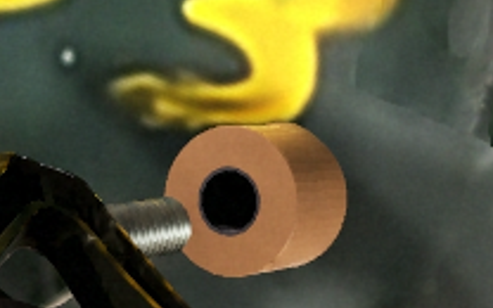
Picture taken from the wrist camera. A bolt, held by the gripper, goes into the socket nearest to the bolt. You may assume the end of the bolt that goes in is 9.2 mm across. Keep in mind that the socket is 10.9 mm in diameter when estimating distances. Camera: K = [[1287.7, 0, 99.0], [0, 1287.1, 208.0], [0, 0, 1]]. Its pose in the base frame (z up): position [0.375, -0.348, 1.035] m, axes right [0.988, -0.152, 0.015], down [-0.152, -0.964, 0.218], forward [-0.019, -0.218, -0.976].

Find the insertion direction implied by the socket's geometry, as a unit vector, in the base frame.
[0.54, -0.23, -0.81]
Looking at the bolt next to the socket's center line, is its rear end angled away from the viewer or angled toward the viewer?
Away
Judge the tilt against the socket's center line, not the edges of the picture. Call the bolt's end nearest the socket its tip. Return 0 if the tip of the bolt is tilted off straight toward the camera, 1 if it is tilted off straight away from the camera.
0
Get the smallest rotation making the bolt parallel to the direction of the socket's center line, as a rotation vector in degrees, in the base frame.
[-2, 5, -3]
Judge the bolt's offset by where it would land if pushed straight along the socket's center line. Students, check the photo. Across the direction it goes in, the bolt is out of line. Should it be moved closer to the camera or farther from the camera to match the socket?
Farther
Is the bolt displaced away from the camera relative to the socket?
No
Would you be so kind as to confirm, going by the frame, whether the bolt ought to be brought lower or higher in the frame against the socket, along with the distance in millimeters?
Higher, 3 mm
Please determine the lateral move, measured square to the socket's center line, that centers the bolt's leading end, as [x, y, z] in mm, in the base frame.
[-2.6, 2.8, -2.5]
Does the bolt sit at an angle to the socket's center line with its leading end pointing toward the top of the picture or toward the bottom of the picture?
Up
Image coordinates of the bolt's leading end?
(169, 224)
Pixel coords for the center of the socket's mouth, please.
(228, 201)
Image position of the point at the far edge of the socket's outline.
(201, 203)
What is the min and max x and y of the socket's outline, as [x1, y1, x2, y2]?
[201, 170, 256, 232]
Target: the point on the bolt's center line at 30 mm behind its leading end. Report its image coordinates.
(48, 246)
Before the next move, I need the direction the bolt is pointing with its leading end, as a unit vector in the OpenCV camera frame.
[0.62, -0.09, 0.78]
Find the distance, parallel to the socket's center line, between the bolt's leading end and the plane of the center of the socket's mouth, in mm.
27 mm
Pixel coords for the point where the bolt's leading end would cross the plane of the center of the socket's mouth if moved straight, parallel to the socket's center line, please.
(246, 217)
